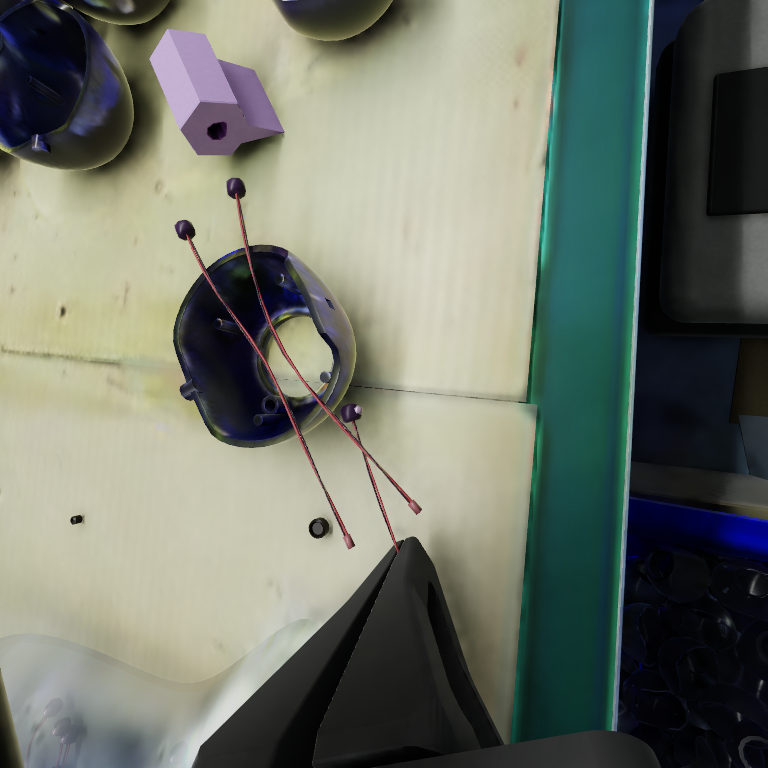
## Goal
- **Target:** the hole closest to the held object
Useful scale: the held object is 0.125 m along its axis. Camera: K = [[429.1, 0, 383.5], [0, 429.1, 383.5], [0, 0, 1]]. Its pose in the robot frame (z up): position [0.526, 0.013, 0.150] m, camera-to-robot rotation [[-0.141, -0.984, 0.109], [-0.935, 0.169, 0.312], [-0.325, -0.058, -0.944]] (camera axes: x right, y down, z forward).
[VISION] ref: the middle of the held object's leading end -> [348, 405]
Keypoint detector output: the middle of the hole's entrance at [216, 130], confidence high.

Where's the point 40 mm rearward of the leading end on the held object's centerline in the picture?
[390, 528]

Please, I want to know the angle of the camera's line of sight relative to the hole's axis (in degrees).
44 degrees

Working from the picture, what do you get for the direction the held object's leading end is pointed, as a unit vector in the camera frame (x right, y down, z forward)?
[-0.33, -0.92, 0.20]

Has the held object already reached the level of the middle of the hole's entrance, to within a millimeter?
No

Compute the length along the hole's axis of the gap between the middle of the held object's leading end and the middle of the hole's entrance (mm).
120.5 mm

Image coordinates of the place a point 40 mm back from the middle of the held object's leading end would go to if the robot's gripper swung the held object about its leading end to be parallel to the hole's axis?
[402, 523]

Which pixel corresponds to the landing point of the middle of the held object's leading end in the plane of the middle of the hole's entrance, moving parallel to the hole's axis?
[219, 118]

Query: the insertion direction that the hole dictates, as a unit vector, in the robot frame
[0.95, 0.31, 0.00]

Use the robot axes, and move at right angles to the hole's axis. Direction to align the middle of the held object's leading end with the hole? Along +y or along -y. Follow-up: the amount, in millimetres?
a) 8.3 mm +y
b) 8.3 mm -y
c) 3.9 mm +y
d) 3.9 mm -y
c

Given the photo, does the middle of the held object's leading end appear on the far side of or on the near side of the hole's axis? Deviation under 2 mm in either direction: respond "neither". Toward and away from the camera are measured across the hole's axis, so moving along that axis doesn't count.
Near side

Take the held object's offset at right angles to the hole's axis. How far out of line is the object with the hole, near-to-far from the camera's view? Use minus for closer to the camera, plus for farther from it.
-4.5 mm

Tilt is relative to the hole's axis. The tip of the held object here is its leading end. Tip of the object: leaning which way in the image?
Right

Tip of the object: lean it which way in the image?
Left

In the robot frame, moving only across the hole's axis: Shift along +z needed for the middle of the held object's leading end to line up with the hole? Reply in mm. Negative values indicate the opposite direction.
-3.2

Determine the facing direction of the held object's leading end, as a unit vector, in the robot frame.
[0.98, 0.22, -0.03]

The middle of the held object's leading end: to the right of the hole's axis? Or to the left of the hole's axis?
Right

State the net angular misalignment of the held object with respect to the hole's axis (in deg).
6 degrees
